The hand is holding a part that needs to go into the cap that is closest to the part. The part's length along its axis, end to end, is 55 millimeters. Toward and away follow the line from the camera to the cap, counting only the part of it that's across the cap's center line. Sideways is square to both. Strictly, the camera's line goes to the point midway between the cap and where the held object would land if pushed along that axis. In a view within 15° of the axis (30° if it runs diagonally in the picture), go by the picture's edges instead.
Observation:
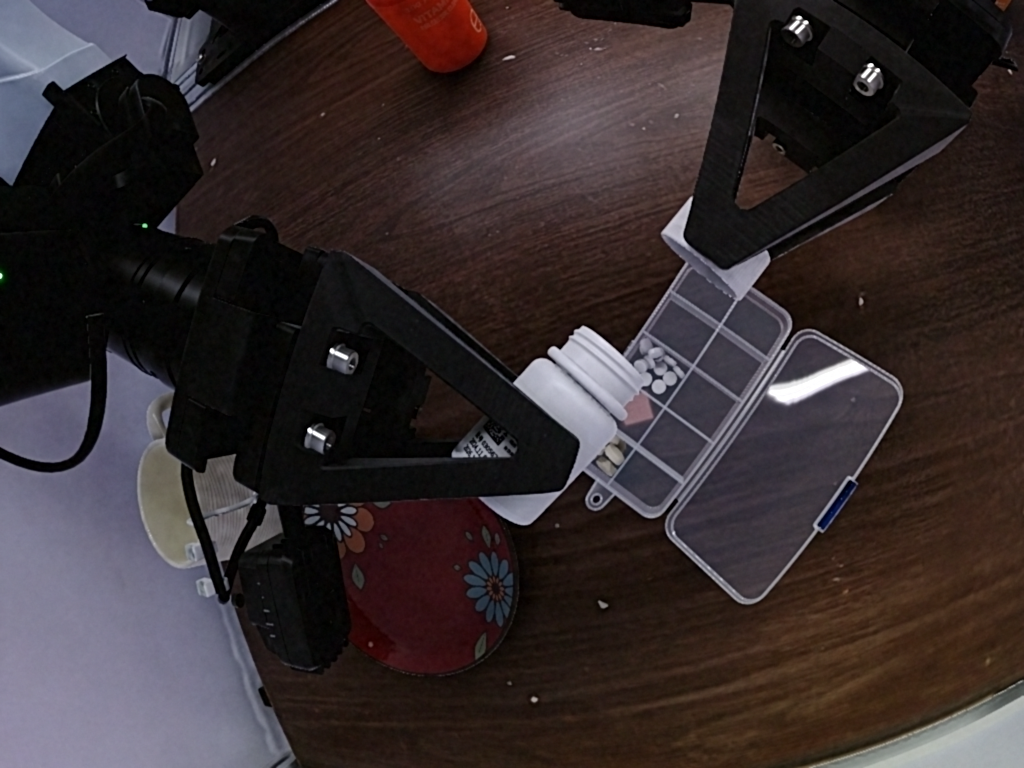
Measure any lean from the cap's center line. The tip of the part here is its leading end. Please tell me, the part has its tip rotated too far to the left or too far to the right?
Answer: Too far to the right.

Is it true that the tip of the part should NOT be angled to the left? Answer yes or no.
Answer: no

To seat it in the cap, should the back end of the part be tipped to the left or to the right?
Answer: right

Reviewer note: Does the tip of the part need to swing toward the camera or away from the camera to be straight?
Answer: The tip needs to swing 13.4° toward the camera.

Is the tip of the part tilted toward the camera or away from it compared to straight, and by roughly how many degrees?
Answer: Away from the camera, 13.4°

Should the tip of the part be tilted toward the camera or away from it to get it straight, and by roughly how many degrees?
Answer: Toward the camera, 13.4°

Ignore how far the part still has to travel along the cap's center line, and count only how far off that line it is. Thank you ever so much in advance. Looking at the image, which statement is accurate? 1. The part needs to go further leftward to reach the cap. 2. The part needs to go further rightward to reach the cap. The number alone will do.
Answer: 2

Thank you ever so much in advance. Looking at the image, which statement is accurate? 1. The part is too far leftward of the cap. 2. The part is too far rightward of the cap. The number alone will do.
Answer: 1
